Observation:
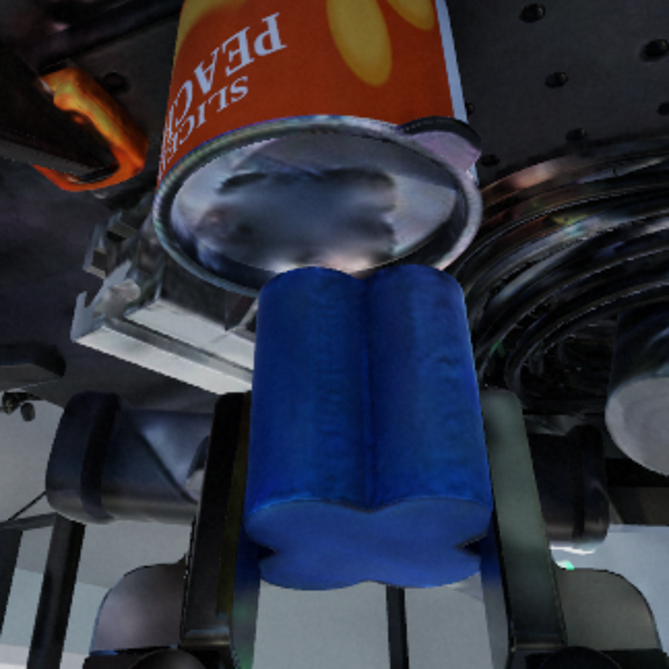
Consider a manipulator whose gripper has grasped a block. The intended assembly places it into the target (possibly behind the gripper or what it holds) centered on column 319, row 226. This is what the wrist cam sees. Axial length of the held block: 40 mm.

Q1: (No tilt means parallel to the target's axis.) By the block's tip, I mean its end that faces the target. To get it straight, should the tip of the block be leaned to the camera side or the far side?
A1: Lean it 8° to the camera side.
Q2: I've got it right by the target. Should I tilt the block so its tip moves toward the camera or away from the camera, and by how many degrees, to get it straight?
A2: Tip toward the camera, 8°
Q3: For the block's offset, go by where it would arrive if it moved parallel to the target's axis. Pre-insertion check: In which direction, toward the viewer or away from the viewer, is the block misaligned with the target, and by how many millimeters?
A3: Away from the viewer, 4.8 mm
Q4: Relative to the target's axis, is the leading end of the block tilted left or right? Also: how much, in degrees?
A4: 0 degrees
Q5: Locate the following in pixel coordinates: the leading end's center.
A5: [360, 325]
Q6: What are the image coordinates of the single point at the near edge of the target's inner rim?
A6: [313, 132]
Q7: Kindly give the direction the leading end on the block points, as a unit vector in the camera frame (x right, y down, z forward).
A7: [-0.02, -0.69, 0.72]
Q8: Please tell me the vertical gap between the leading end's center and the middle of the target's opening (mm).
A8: 19.1
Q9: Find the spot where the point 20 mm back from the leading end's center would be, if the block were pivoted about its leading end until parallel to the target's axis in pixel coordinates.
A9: [364, 432]
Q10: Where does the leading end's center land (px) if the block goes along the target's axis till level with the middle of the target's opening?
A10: [356, 238]
